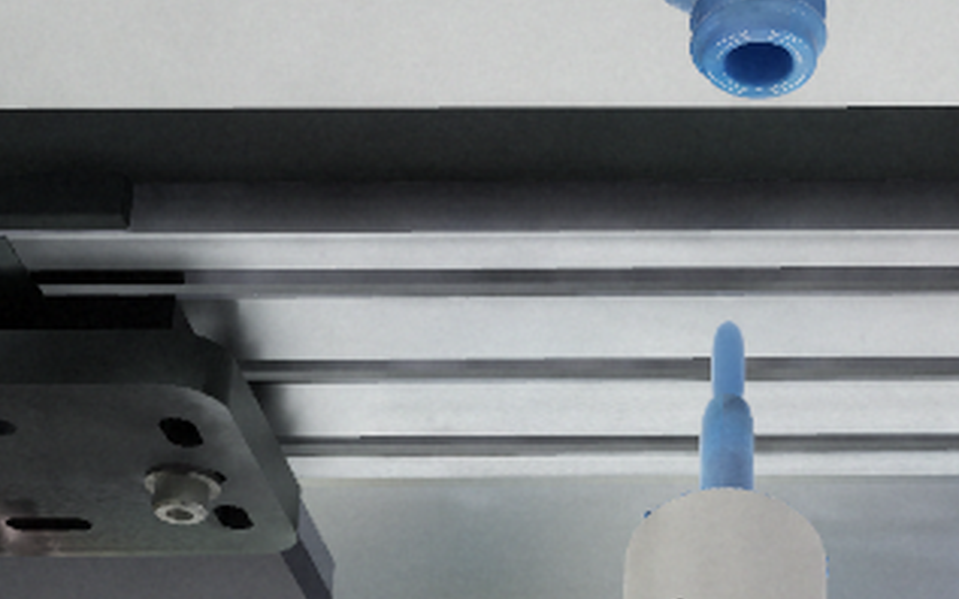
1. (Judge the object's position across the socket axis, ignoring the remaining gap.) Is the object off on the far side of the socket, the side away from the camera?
Yes
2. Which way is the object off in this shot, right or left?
It's off to the left.
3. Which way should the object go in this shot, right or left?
It should go right.
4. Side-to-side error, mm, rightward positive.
-2.9 mm
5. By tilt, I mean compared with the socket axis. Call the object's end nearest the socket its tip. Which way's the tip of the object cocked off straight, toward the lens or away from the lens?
Away
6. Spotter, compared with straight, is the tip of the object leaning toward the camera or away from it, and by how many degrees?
Away from the camera, 25°
